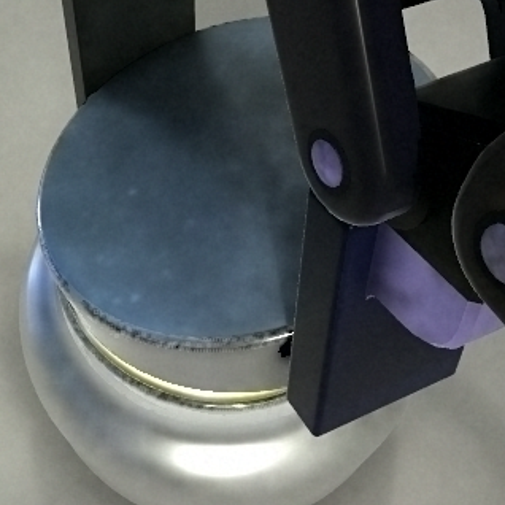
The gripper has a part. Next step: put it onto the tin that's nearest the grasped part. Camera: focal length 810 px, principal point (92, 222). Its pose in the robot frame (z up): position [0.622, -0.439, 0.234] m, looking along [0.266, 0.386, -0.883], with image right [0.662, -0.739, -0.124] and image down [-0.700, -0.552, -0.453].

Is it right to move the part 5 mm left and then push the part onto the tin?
Not yet. Tilt the part's rear end 14.2° right and 9.2° toward the camera, pivoting on its leading end. Then make that move, and push it straight on.

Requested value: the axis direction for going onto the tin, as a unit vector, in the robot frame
[0.00, 0.00, -1.00]

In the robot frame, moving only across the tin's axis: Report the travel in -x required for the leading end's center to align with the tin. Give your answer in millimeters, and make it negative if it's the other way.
3

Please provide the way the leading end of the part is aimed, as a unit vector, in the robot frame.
[0.01, -0.29, -0.96]
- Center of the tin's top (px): (217, 243)
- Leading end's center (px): (247, 211)
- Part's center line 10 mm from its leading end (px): (234, 171)
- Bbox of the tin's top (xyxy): [52, 105, 390, 408]
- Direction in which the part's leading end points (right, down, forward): [0.34, 0.59, 0.74]
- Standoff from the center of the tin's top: 13 mm
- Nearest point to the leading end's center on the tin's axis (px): (218, 208)
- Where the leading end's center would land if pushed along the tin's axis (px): (244, 245)
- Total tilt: 16.8°
